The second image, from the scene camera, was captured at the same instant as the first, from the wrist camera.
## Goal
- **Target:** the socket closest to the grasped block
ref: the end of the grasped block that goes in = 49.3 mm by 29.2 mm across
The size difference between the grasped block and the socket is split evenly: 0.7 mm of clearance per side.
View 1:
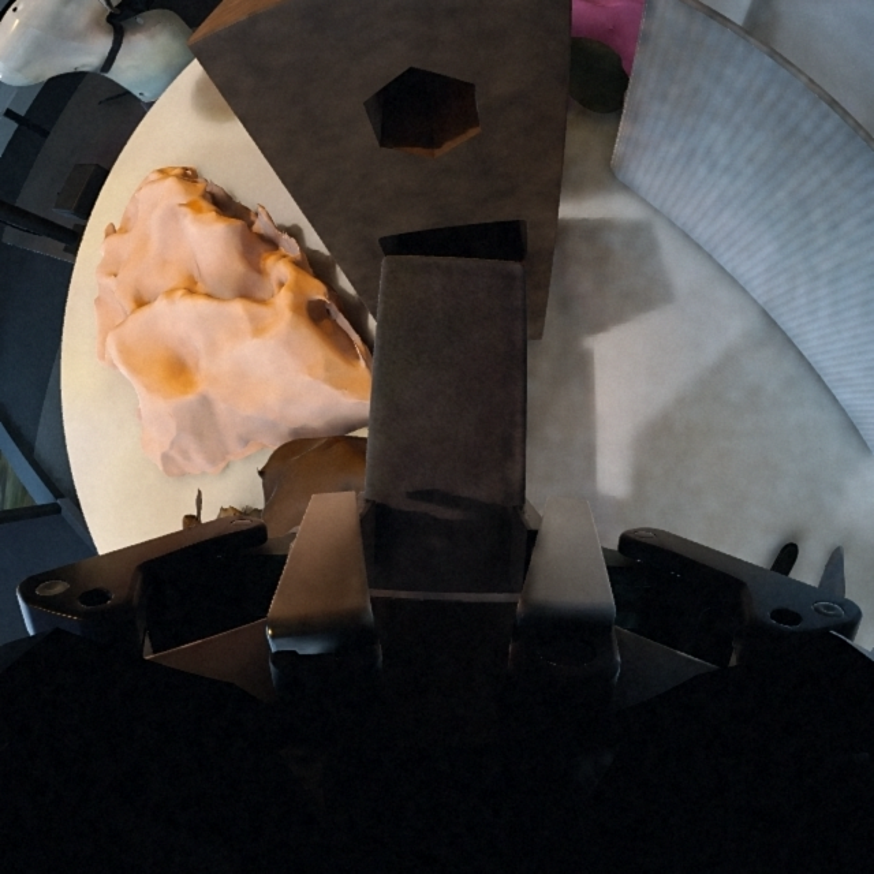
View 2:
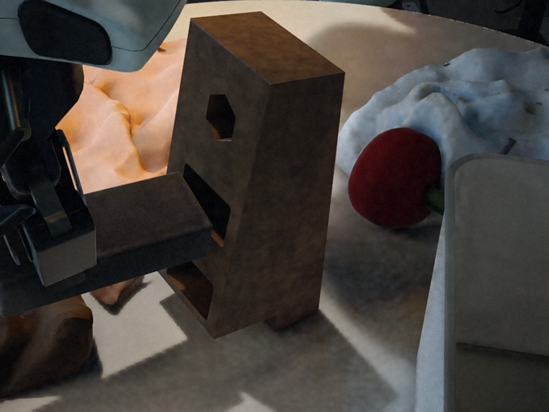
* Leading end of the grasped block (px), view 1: [453, 273]
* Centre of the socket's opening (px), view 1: [456, 252]
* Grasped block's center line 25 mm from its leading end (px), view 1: [450, 336]
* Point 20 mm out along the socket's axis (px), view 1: [460, 299]
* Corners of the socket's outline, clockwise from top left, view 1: [376, 237], [528, 219], [526, 269], [398, 283]
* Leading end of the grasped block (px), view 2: [194, 213]
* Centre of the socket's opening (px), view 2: [203, 204]
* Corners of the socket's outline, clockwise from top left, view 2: [185, 161], [231, 207], [222, 248], [178, 201]
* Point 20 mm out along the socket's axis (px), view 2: [175, 211]
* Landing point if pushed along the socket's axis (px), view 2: [199, 211]
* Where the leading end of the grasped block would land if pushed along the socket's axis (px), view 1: [452, 264]
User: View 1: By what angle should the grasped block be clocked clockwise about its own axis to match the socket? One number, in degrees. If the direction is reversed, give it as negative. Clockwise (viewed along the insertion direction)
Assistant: -9
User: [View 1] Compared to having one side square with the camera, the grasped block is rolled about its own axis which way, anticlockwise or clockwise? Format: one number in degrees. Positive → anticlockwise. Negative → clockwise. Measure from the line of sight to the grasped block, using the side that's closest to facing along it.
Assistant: -1
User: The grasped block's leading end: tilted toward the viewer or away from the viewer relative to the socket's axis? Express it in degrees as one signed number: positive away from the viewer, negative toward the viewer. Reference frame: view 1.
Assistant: -6
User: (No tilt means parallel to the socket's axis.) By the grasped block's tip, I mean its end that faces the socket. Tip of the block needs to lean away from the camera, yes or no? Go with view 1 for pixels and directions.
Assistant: Yes
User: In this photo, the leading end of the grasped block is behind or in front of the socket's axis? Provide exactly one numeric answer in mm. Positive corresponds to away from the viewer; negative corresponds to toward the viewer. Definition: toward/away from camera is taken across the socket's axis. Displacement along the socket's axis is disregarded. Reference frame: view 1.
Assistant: 7
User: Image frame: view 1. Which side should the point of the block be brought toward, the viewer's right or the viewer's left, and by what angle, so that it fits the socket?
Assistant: The viewer's left, 5°
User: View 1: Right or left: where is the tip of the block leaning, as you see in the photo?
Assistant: right
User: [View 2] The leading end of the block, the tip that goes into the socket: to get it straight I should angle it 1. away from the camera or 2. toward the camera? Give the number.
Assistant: 1
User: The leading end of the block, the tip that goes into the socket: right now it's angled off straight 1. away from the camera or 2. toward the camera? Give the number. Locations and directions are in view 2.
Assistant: 2
